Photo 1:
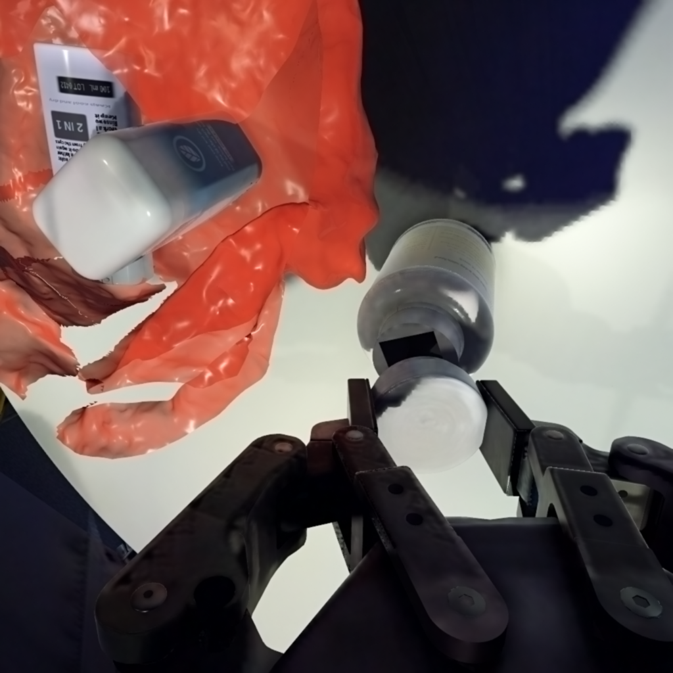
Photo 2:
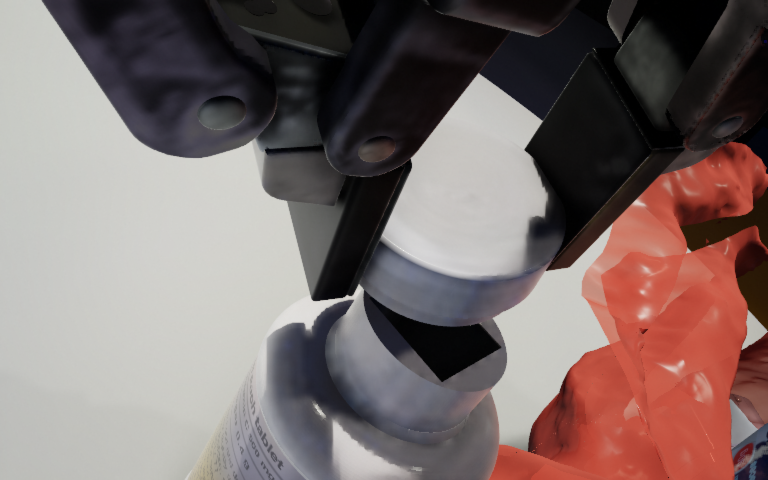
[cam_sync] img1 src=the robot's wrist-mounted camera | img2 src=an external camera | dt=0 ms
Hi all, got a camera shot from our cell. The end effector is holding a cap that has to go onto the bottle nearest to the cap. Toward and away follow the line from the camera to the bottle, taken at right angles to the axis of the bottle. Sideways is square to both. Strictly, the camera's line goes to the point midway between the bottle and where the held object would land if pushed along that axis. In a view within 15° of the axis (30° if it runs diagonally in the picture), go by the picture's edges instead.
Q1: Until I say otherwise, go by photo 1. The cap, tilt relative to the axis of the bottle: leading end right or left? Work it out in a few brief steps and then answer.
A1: Leading end at [420, 401]
10 mm back along its center line: [425, 417]
If it were straight, that would be at [416, 418]
The difference has a component of 8.2 px right
At about 3.04 px/mm, that's 8.2 / 3.04 = 2.7 mm
Its tail end leans asin(2.7 / 10) = 16° that way, so its leading end points left
Final answer: Left
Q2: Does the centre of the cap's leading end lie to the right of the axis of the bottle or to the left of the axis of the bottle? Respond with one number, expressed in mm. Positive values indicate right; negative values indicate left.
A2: 5.7
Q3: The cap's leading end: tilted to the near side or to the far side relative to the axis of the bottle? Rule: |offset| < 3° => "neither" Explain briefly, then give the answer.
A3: Leading end at [420, 401]
10 mm back along its center line: [425, 417]
If it were straight, that would be at [416, 418]
The difference has a component of 2.6 px to the near side
At about 2.3 px/mm, that's 2.6 / 2.3 = 1.1 mm
Its tail end leans asin(1.1 / 10) = 6° that way, so its leading end points to the far side
Final answer: Far side
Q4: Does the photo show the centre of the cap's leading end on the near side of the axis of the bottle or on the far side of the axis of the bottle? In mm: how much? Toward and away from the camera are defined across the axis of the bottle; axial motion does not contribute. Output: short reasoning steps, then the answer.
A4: Photo 1: leading end at [420, 401], bottle at [414, 361]
Photo 2: leading end at [432, 245], bottle at [437, 323]
Let g be the gap along the axis, d the offset away from photo 1's camera, and s the offset to the right in photo 1
s ≈ 5.7 mm
In photo 1 it looks 13.1 mm out along the axis: 0.55 g + 0.83 d - 0.02 s = 13.1
In photo 2 it looks 11.0 mm out along the axis: 0.81 g + 0.43 d - 0.41 s = 11.0
Solving: g = 12.4 mm, d = 7.7 mm
Final answer: 7.7 mm to the far side
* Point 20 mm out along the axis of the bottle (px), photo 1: [405, 392]
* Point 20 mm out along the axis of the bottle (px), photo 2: [492, 251]
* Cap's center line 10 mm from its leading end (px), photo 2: [448, 209]
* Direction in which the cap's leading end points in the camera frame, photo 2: [-0.22, 0.65, 0.73]
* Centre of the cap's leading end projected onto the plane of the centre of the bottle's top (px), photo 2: [402, 289]
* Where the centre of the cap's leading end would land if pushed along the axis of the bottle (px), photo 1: [425, 381]
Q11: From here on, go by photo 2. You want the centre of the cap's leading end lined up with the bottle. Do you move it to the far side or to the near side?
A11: Near side
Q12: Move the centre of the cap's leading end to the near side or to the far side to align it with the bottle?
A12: Near side
